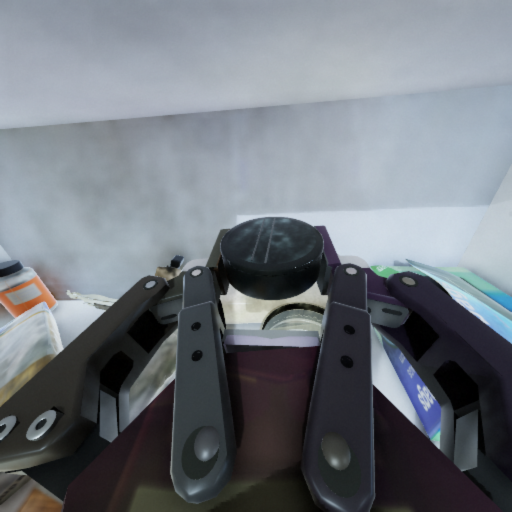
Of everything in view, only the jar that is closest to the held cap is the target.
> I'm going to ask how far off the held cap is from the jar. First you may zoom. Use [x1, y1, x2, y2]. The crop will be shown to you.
[170, 170, 440, 440]
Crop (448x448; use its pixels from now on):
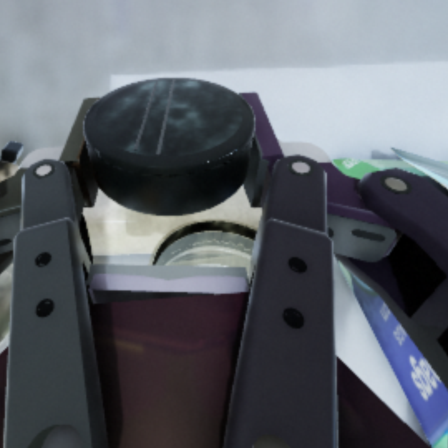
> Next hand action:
Tilt the held cap's tail end 8 deg to the far side, pivoting on its lower end. Shift the held cap 19.5 mm right and 26.4 mm to the near side. Then push it straight on.
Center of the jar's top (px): (224, 271)
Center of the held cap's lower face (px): (168, 158)
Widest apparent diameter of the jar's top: 169 px
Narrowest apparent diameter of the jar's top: 131 px
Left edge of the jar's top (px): (147, 264)
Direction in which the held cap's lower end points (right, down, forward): [0.08, 0.81, 0.59]
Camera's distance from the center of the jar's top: 10.9 cm
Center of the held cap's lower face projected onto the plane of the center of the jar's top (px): (169, 211)
